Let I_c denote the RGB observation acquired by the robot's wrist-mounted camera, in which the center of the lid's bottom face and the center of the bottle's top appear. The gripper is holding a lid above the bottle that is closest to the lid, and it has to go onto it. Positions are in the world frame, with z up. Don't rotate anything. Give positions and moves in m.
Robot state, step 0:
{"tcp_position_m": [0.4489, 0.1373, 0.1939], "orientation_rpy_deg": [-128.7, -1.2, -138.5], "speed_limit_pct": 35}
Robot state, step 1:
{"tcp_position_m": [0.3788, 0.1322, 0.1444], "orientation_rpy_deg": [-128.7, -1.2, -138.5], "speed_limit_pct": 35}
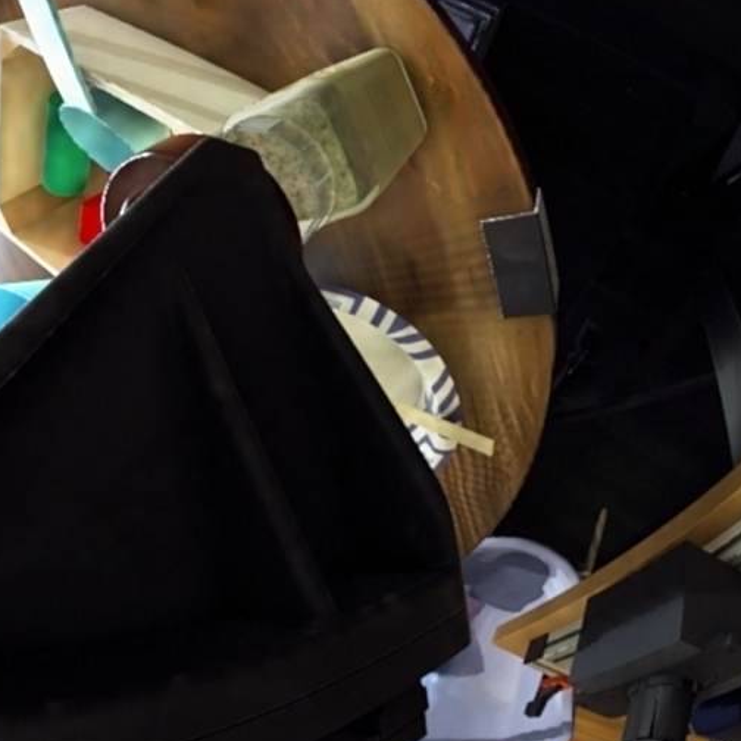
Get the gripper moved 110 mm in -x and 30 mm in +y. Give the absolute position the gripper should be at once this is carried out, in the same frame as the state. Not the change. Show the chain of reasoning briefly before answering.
Now at [0.3788, 0.1322, 0.1444]
Move by [-0.1100, 0.0300, 0.0000]
x: 0.3788 - 0.1100 = 0.2688
y: 0.1322 + 0.0300 = 0.1622
z: 0.1444 + 0.0000 = 0.1444
Final answer: [0.2688, 0.1622, 0.1444]
